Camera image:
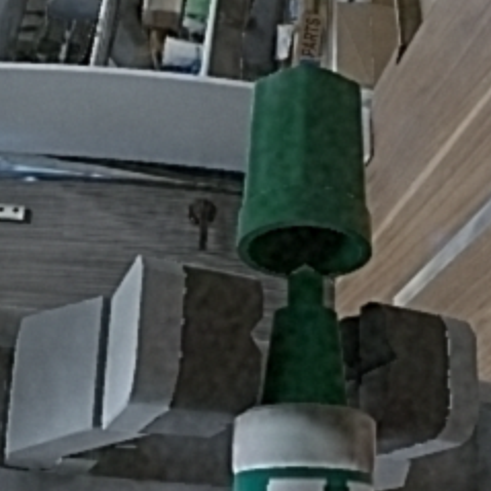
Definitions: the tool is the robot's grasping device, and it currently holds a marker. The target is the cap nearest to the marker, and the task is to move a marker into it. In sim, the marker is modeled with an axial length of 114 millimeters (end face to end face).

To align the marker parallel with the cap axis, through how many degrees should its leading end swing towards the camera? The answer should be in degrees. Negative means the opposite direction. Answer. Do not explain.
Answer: -1
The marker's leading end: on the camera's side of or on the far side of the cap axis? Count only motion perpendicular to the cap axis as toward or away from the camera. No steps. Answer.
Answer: camera's side
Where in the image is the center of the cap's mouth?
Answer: (304, 252)
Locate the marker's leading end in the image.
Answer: (305, 263)
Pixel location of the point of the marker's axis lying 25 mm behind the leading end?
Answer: (304, 459)
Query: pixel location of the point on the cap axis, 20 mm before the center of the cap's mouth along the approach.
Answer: (301, 399)
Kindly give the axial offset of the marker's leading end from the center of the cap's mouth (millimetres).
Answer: 2.8 mm
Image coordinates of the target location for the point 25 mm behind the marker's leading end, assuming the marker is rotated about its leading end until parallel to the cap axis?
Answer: (301, 458)
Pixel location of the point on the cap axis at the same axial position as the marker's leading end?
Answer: (304, 271)
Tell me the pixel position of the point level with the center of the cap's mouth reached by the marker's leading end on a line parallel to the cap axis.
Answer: (306, 244)
